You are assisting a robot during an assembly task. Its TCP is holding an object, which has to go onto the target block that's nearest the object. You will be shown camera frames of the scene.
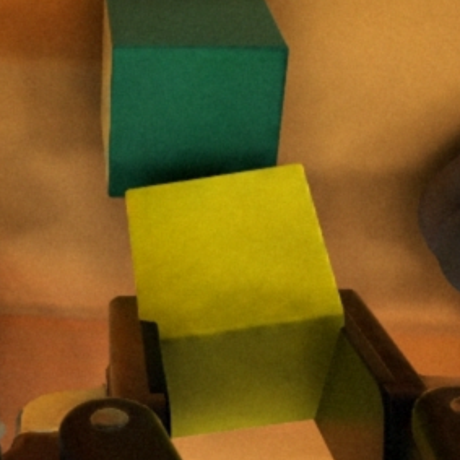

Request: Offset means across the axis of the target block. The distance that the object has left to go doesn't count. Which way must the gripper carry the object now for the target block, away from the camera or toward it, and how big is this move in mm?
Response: Toward the camera, 18 mm.

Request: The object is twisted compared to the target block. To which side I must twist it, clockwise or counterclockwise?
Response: Clockwise

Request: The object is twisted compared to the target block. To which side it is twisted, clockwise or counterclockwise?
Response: Counterclockwise

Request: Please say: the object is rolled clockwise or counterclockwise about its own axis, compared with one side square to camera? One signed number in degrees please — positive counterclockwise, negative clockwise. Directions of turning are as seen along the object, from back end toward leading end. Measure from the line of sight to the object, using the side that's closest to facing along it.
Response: -2

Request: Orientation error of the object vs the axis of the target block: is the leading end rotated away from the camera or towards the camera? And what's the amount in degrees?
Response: towards, 16°

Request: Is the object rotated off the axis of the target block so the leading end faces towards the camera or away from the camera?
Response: towards

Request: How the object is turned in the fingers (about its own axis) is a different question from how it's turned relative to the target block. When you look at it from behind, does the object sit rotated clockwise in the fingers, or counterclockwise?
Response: counterclockwise
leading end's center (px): (219, 229)
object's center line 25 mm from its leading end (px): (244, 357)
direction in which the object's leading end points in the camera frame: [-0.05, -0.67, 0.74]
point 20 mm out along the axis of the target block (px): (212, 190)
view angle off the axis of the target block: 30°
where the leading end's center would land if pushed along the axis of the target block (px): (215, 210)
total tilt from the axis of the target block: 16°
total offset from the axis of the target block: 18 mm
